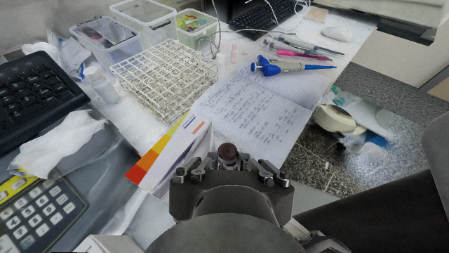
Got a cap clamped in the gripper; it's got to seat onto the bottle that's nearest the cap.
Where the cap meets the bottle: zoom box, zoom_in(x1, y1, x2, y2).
zoom_in(170, 100, 270, 200)
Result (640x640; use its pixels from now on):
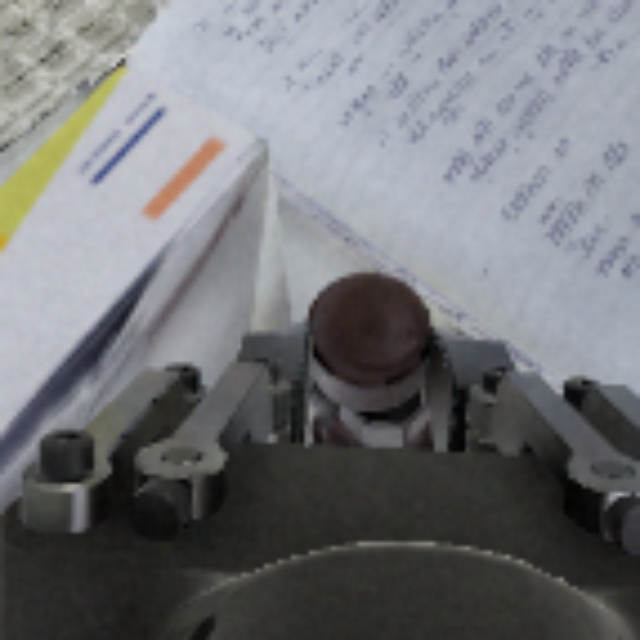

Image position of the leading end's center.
(368, 355)

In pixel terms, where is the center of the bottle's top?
(386, 385)

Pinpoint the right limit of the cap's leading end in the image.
(429, 362)

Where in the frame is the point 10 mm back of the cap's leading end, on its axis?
(370, 335)

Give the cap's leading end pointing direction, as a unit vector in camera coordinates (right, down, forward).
[-0.02, 0.57, 0.82]

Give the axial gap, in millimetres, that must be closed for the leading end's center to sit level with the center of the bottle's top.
Hard to tell from this far: about 0 to 20 mm. A closer look would settle it.

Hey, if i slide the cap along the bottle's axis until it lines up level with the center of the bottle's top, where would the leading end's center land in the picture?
(366, 376)

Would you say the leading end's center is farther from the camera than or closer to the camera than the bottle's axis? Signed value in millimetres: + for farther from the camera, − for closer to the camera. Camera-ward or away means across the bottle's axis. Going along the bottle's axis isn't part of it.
1
